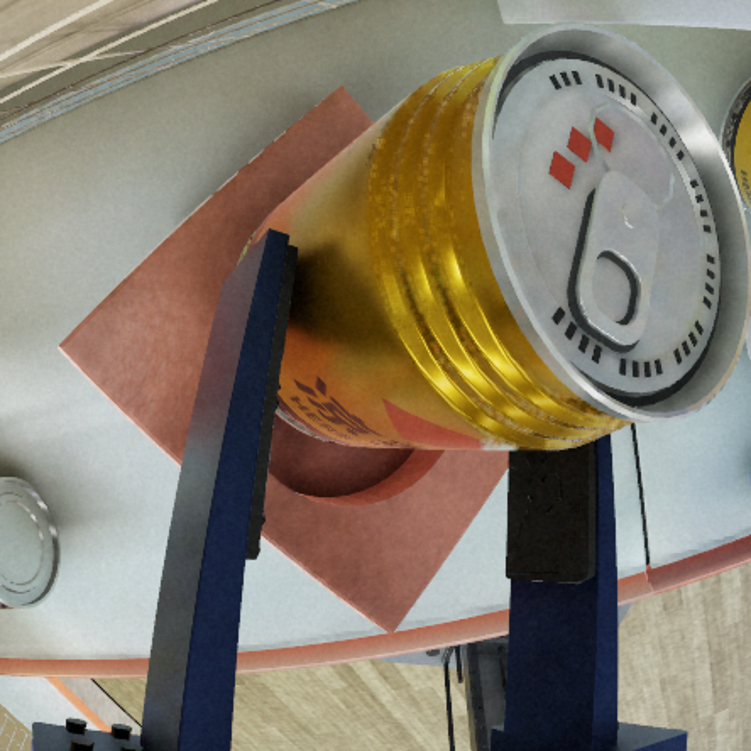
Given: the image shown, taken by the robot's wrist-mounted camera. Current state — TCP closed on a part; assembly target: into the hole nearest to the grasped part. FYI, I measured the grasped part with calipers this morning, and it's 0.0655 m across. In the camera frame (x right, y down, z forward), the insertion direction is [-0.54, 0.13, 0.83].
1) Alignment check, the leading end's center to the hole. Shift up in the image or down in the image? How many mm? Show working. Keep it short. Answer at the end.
Leading end at x=355, y=314, hole at x=358, y=375
Gap along the axis ≈ 5.0 mm
Pushed straight in, it lands at x=346, y=316
Its miss has a component of 59.8 px up in the image
Scale that way ≈ 3.9 px/mm
Offset = 59.8 / 3.9 = 15.3 mm
Answer: Down, 15.3 mm
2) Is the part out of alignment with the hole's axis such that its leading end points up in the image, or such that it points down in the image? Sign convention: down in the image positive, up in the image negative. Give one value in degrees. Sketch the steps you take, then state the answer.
Leading end at x=355, y=314
50 mm back along its center line: x=475, y=271
If it were straight, that would be at x=477, y=291
The difference has a component of 20.0 px up in the image
At about 5.38 px/mm, that's 20.0 / 5.38 = 3.7 mm
Its tail end leans asin(3.7 / 50) = 4° that way, so its leading end points down in the image
Answer: +4
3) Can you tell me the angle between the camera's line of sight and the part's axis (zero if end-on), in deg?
28°
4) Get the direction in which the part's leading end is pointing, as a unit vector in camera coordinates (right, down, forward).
[-0.53, 0.21, 0.82]
